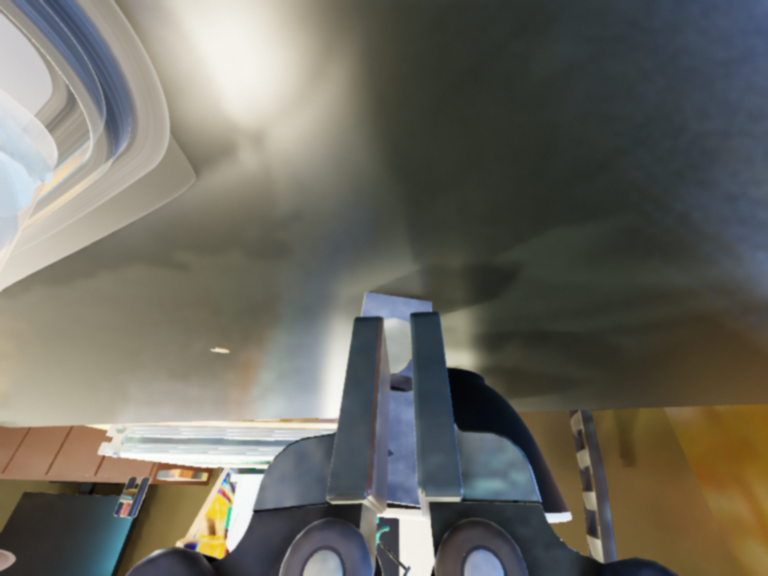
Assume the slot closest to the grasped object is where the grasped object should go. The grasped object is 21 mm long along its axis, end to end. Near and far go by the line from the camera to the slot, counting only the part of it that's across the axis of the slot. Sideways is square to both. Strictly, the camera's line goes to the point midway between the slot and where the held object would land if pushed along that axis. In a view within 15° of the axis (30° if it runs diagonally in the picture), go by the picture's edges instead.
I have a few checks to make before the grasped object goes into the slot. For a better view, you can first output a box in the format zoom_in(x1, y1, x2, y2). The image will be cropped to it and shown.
zoom_in(330, 320, 440, 430)
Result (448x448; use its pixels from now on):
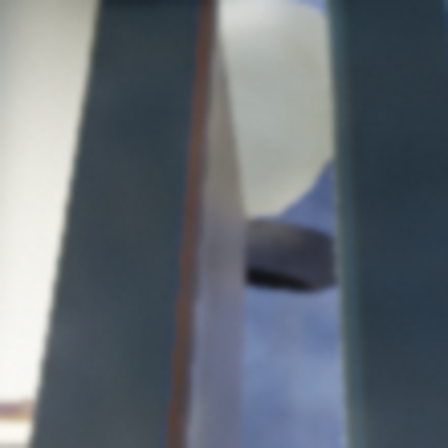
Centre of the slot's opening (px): (252, 251)
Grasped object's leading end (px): (243, 214)
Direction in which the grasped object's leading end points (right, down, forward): [-0.04, 0.78, 0.62]
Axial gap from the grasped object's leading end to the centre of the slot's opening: 7.7 mm
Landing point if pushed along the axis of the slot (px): (231, 248)
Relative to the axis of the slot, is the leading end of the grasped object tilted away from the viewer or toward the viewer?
Toward
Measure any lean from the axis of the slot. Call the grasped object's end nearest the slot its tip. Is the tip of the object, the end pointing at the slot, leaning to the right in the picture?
Yes
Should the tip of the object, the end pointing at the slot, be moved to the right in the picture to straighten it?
No
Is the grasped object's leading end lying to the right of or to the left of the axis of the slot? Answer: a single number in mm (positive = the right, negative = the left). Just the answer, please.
-1.5
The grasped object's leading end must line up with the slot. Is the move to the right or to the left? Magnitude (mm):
Right, 1.5 mm
